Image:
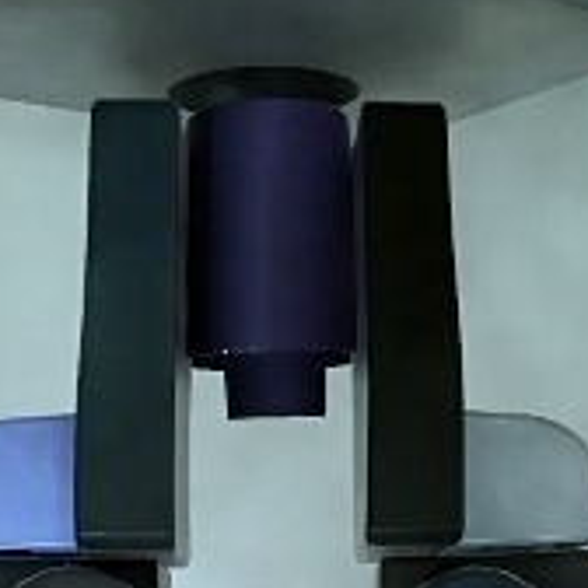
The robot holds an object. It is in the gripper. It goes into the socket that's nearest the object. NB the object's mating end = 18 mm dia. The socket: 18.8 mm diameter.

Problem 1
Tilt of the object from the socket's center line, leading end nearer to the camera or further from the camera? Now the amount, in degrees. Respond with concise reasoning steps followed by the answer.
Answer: If it were straight, the object would be seen about 75° from end-on
It's seen about 74° from end-on
Its tail end leans 75 - 74 = 1° nearer to the camera, so its leading end points further from the camera
=> Further, 1°
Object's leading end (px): (267, 120)
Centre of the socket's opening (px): (263, 94)
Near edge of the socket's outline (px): (262, 66)
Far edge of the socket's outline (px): (263, 119)
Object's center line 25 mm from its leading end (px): (275, 384)
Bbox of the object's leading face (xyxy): [185, 96, 349, 141]
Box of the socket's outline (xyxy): [166, 66, 359, 119]
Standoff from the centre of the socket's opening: 3.2 mm
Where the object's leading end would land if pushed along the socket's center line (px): (266, 88)
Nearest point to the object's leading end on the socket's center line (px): (263, 126)
